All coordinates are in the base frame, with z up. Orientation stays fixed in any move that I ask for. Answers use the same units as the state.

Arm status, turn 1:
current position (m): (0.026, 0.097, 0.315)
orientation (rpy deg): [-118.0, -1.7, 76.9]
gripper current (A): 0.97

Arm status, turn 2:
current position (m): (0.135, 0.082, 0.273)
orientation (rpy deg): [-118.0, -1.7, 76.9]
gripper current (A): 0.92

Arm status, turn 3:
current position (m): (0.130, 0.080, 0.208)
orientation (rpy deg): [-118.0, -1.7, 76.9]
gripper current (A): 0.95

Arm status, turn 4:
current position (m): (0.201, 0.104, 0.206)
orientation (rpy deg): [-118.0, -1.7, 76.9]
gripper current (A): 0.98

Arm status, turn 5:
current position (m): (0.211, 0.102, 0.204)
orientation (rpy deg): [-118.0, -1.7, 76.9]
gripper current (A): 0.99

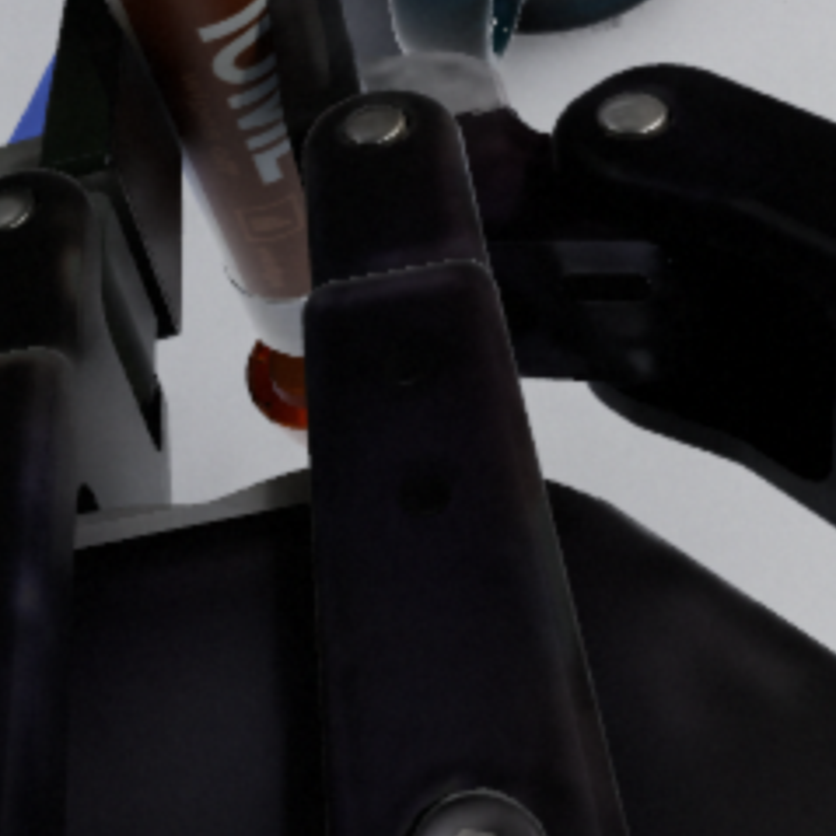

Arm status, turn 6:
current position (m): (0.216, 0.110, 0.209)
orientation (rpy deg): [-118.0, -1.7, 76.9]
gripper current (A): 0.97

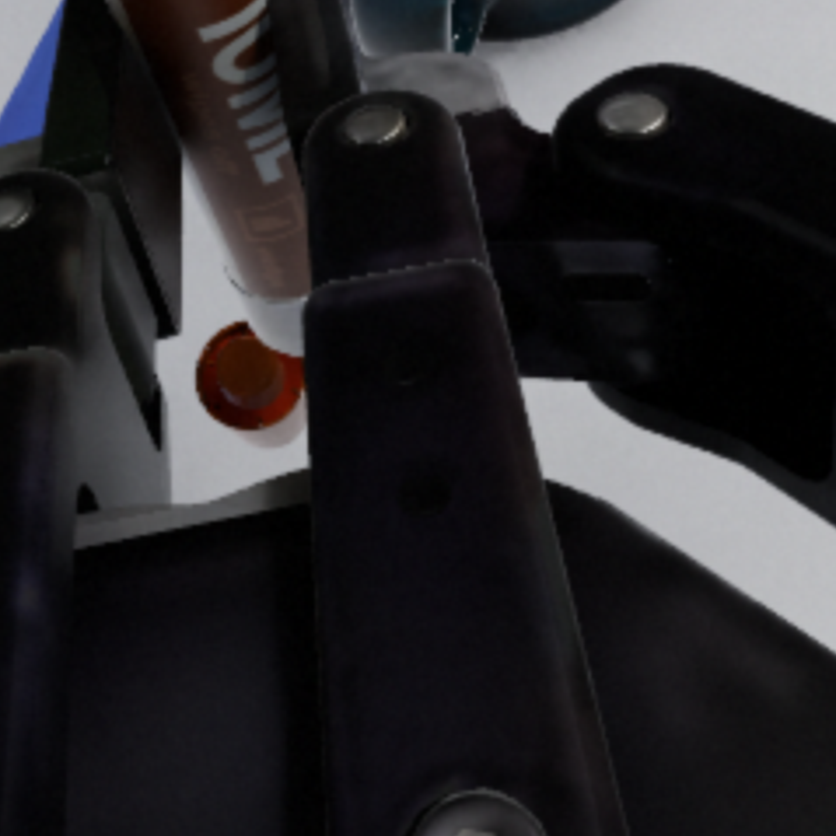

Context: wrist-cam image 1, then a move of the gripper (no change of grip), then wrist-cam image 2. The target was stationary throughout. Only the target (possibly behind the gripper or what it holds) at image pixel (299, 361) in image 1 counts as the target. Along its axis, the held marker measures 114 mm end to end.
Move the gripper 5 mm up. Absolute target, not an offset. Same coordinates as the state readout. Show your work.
Now at (0.216, 0.110, 0.209)
Move by (0.000, 0.000, 0.005)
x: 0.216 + 0.000 = 0.216
y: 0.110 + 0.000 = 0.110
z: 0.209 + 0.005 = 0.214
Answer: (0.216, 0.110, 0.214)
